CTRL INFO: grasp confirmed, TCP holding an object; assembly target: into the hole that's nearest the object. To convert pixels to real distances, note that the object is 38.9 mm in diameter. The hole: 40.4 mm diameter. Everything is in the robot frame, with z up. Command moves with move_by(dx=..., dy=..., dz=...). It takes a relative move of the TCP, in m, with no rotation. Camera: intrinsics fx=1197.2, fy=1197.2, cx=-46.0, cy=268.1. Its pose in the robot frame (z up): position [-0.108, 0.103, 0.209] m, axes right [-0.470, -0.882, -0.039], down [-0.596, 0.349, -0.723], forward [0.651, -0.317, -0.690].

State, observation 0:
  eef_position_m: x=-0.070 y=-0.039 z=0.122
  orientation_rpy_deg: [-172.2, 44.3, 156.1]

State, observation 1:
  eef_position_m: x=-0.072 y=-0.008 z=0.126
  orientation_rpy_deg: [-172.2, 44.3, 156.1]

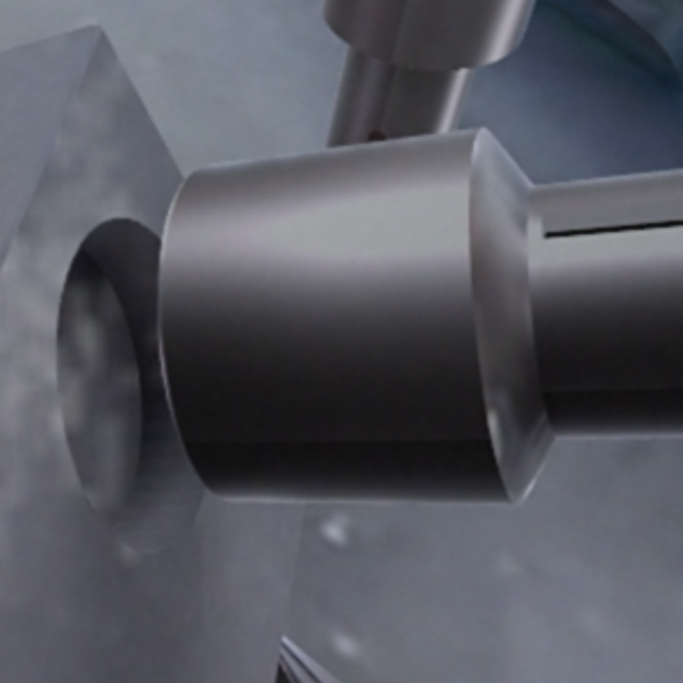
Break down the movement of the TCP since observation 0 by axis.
x=-0.002 y=0.031 z=0.004
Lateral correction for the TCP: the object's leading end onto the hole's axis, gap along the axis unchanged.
move_by(dx=-0.004, dy=0.002, dz=-0.003)
